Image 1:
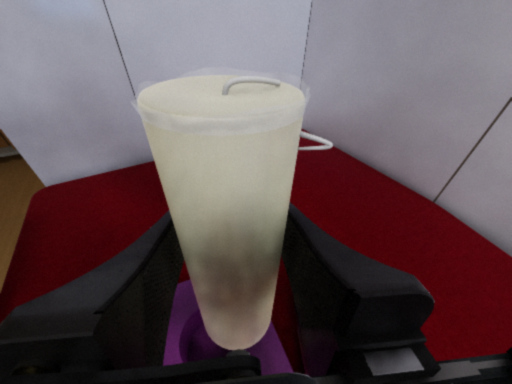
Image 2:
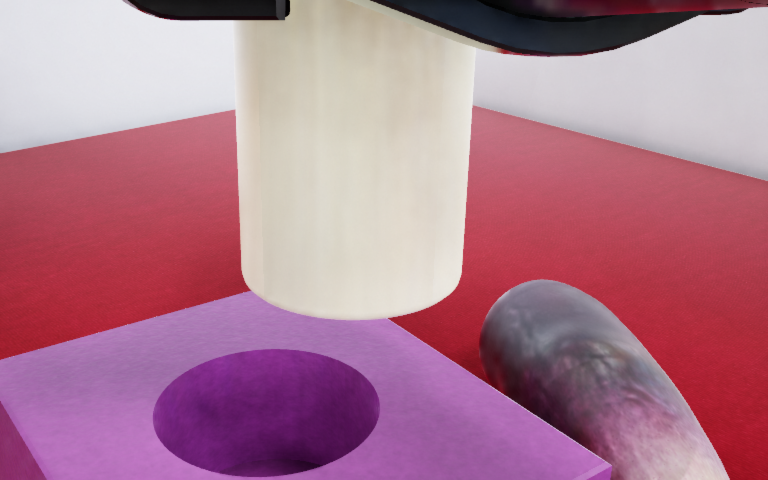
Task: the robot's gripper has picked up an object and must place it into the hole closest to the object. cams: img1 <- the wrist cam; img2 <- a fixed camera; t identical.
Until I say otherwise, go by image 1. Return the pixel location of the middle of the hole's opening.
(212, 336)

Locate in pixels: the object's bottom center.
(237, 311)

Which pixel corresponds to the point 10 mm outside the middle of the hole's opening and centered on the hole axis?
(210, 331)

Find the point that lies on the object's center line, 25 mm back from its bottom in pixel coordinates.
(236, 294)

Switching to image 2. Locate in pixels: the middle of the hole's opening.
(268, 405)

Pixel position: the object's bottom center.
(352, 274)

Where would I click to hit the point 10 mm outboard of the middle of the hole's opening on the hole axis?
(267, 367)

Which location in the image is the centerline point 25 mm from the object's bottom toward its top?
(353, 168)

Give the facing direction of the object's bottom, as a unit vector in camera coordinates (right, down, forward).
[-0.03, 0.93, 0.37]

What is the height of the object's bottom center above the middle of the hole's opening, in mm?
27.2

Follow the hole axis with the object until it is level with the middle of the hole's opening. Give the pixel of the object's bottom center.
(350, 378)

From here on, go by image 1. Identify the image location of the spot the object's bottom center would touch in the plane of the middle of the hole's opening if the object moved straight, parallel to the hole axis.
(238, 325)

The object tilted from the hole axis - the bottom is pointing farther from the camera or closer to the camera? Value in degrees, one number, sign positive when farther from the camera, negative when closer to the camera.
-1

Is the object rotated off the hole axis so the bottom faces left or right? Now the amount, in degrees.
1° left

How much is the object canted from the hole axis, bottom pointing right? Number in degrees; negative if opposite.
-1

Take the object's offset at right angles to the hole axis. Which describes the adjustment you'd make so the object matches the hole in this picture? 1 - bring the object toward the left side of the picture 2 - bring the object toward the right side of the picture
1

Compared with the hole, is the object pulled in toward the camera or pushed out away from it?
Pushed out

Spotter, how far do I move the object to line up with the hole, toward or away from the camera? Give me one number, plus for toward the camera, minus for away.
+1.0 mm

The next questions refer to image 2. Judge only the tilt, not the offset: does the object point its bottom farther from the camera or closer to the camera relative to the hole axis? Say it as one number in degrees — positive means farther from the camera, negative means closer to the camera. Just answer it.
-1
